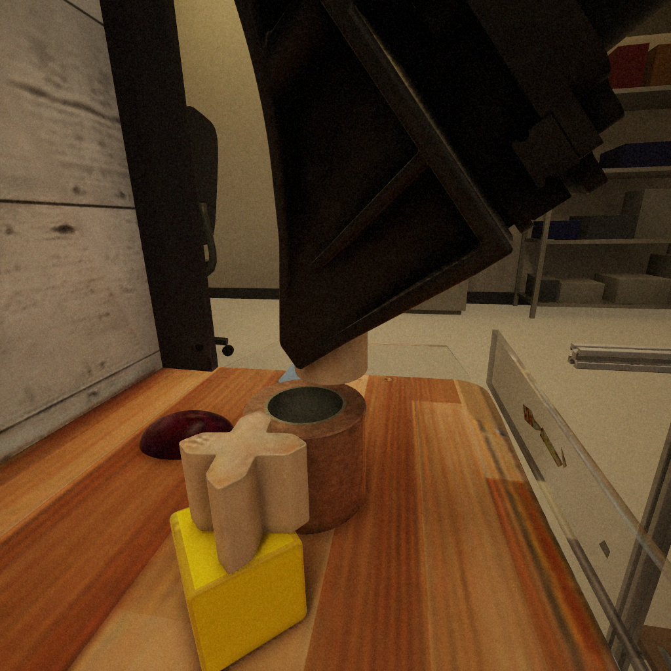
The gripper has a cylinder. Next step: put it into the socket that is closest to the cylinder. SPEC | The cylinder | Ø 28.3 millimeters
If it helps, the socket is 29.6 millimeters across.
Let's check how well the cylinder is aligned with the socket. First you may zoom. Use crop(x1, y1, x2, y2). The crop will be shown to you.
crop(190, 280, 440, 530)
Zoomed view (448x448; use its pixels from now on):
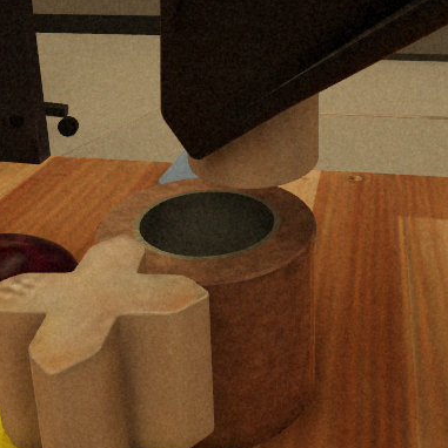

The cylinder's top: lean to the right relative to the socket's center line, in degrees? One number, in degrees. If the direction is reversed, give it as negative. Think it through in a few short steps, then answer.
Leading end at (253, 158)
10 mm back along its center line: (251, 115)
If it were straight, that would be at (252, 114)
The difference has a component of 1.1 px to the left
At about 4.71 px/mm, that's 1.1 / 4.71 = 0.2 mm
Its top leans asin(0.2 / 10) = 1° that way, so its leading end points to the right
Final answer: -1

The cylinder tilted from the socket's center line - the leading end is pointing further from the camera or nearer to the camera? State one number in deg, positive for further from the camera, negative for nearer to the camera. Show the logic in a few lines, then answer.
If it were straight, the cylinder would be seen about 67° from end-on
It's seen about 64° from end-on
Its top leans 67 - 64 = 3° nearer to the camera, so its leading end points further from the camera
Final answer: 3
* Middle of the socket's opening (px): (207, 220)
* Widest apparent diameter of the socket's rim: 135 px
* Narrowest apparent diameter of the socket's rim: 64 px
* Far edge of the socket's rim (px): (208, 191)
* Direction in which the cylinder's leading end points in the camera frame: [0.03, 0.93, 0.36]
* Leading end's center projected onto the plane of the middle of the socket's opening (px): (254, 216)
